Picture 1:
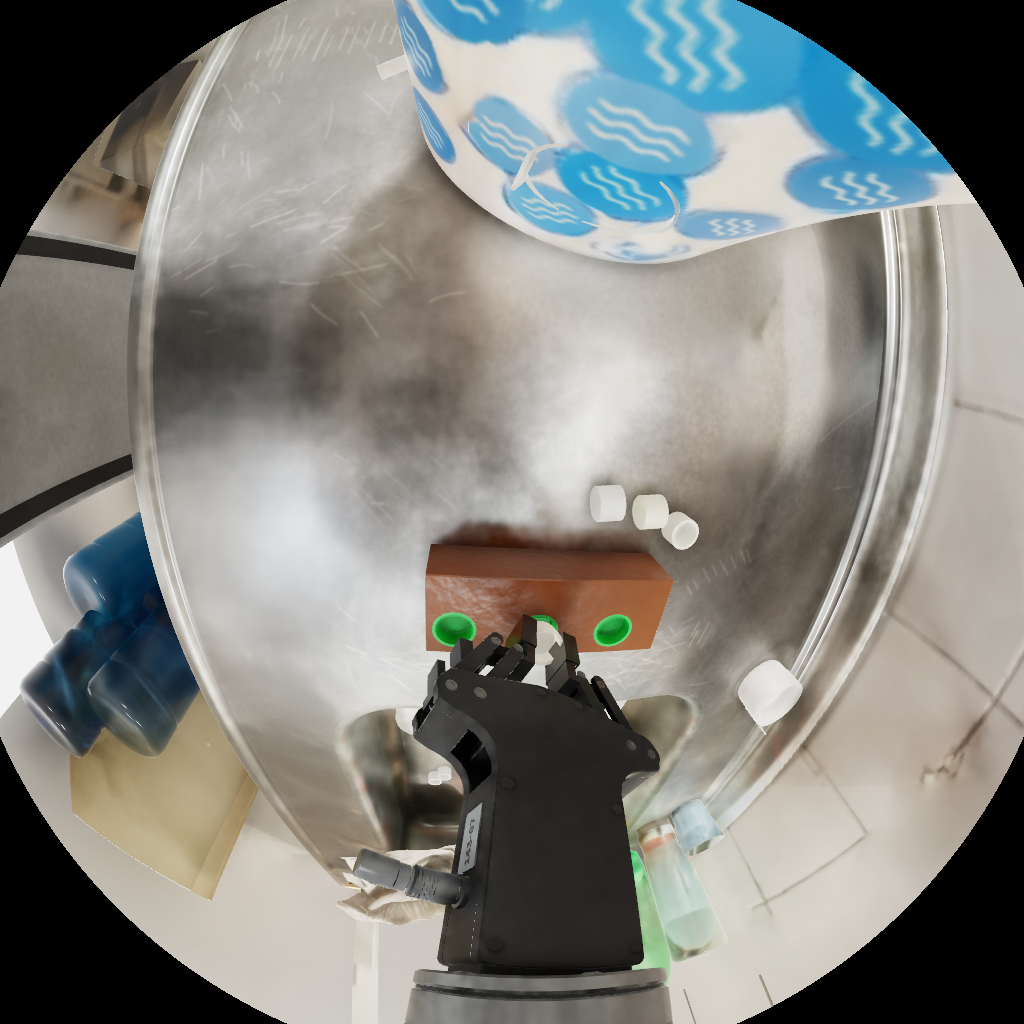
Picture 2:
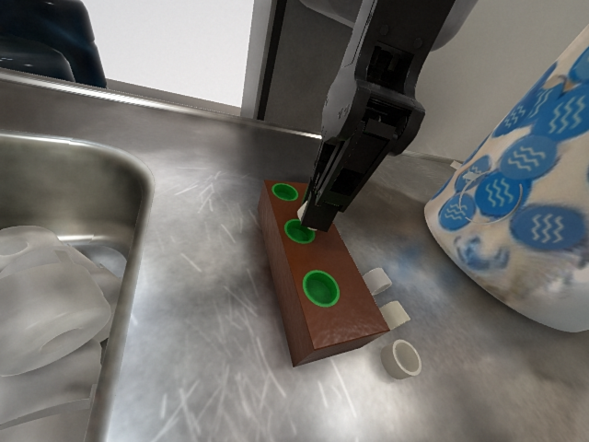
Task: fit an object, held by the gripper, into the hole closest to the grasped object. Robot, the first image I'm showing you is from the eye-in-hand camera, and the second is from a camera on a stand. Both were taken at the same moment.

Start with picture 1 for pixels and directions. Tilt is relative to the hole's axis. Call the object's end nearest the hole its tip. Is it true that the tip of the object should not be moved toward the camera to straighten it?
No

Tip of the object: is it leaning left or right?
Left.

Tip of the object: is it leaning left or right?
Left.

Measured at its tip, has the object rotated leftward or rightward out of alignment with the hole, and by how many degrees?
Leftward, 6°

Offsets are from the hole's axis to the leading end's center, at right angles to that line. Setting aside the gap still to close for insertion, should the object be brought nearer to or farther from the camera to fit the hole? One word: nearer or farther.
farther

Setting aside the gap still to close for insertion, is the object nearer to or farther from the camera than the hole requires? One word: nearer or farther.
nearer
